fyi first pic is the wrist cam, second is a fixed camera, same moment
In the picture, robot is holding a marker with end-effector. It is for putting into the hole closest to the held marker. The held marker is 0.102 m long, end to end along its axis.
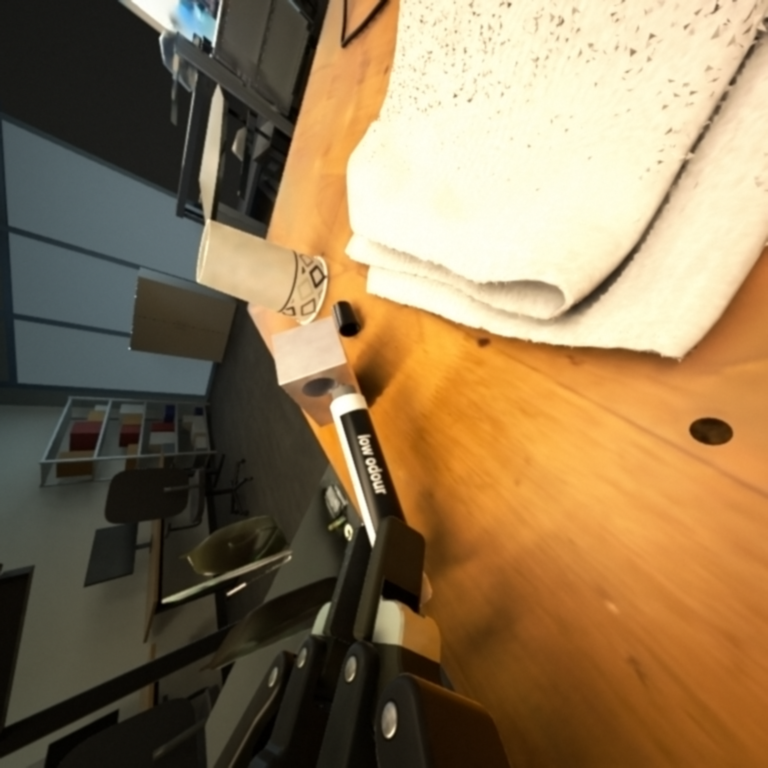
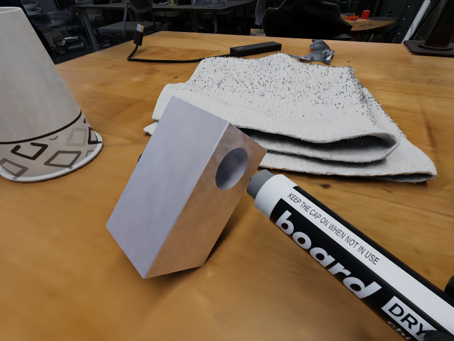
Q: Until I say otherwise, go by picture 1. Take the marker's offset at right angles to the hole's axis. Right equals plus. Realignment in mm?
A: -11.8 mm
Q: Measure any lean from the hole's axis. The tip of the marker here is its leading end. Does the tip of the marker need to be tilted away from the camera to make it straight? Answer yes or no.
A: yes
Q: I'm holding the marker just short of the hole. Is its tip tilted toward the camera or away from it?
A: Toward the camera.
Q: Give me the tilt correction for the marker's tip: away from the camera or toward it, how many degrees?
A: Away from the camera, 7°
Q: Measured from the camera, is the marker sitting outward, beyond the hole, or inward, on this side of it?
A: Inward
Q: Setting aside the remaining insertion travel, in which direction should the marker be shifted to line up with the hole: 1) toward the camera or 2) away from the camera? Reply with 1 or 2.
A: 2
